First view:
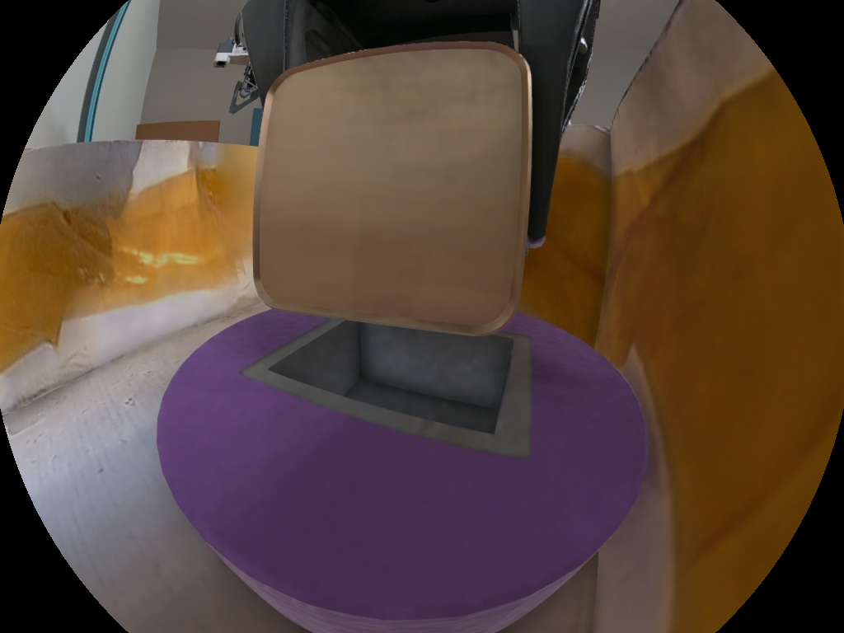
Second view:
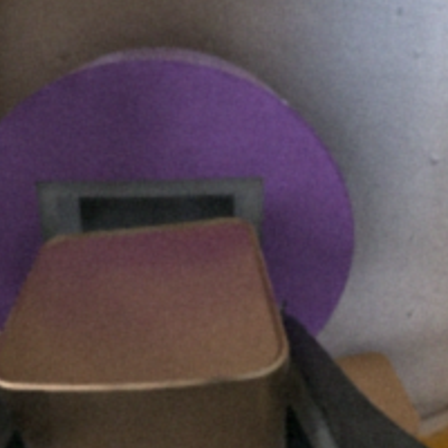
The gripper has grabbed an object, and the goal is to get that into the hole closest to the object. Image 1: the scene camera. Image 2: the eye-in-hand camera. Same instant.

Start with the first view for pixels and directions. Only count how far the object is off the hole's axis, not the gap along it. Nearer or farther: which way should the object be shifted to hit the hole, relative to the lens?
Nearer
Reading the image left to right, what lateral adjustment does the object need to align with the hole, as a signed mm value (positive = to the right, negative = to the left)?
+1.9 mm
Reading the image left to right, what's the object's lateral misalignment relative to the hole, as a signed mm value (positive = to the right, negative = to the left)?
-1.9 mm
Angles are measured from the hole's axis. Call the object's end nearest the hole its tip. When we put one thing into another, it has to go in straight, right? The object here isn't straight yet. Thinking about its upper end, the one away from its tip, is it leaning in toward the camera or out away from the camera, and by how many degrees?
Out away from the camera, 4 degrees.
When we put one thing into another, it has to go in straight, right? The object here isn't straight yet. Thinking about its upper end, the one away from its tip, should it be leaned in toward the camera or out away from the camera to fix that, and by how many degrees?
In toward the camera, 4 degrees.
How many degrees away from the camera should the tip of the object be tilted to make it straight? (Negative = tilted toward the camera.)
4°
